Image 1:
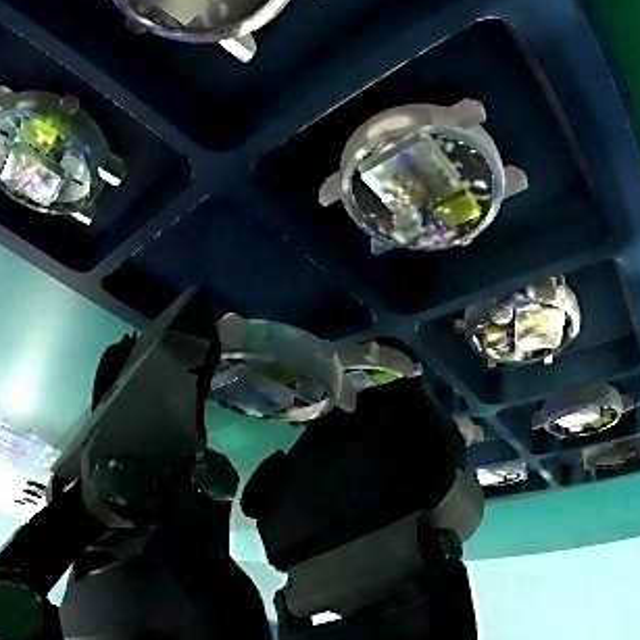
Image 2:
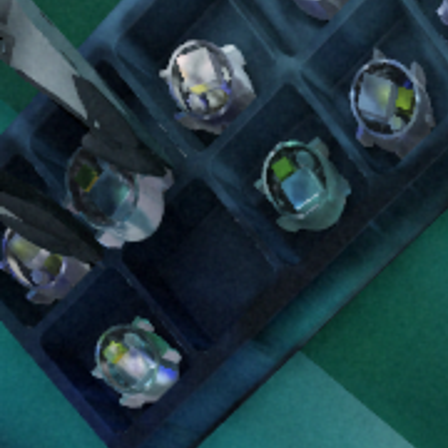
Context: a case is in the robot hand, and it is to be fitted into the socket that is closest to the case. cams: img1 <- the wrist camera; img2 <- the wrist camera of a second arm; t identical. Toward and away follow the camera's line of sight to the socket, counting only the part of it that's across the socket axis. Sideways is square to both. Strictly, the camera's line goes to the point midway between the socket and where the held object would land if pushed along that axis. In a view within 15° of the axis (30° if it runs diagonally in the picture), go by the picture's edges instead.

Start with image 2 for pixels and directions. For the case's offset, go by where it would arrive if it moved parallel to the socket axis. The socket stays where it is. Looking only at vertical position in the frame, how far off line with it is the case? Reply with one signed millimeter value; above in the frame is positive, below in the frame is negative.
+10 mm
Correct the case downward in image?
Yes
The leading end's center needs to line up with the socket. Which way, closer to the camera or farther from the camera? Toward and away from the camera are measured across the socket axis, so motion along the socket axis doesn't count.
Closer
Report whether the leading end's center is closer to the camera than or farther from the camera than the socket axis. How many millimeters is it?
13 mm farther
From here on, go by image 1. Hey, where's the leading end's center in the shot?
[269, 357]
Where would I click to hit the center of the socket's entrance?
[232, 302]
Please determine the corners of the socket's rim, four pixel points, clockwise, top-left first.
[96, 284], [221, 186], [383, 324], [238, 372]
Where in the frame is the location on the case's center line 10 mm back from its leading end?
[261, 393]
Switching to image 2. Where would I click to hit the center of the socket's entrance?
[199, 265]
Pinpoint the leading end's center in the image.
[130, 201]
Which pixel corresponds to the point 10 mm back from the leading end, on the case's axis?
[101, 184]
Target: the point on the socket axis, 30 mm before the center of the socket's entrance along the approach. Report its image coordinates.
[121, 222]
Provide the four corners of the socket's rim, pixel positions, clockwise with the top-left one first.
[197, 172], [281, 276], [201, 356], [118, 255]
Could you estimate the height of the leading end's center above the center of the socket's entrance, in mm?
21
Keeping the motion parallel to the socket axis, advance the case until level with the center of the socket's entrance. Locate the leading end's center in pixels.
[183, 233]
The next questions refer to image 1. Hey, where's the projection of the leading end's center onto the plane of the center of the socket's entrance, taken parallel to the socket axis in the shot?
[282, 292]
